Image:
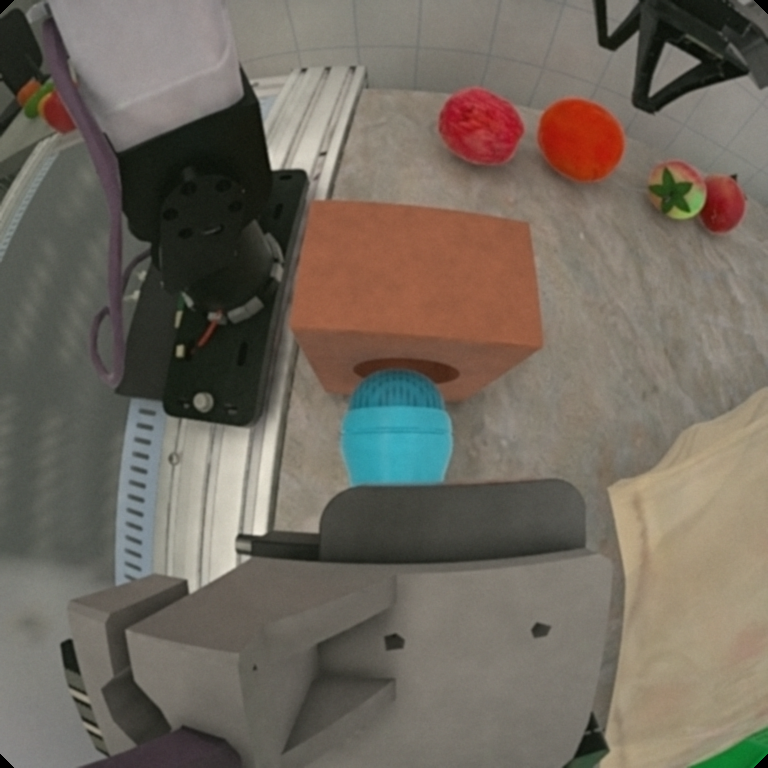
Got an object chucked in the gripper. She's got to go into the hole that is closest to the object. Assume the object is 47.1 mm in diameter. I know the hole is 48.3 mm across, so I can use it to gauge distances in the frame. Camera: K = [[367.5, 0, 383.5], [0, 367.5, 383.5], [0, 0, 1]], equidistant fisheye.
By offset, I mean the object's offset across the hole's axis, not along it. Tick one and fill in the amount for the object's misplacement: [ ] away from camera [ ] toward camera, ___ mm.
Toward camera, 4.2 mm
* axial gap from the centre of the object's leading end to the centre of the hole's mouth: 0.3 mm
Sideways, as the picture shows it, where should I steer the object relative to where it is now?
Further right
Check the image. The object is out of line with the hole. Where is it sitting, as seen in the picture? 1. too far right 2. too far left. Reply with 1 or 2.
2
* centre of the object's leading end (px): (396, 371)
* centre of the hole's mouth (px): (406, 373)
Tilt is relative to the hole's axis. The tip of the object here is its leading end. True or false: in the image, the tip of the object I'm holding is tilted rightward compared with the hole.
False
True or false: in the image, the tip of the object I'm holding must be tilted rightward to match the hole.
True
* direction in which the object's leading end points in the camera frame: [0.00, -0.98, 0.22]
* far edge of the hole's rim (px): (405, 385)
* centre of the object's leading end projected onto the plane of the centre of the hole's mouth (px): (396, 370)
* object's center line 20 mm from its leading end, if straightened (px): (394, 416)
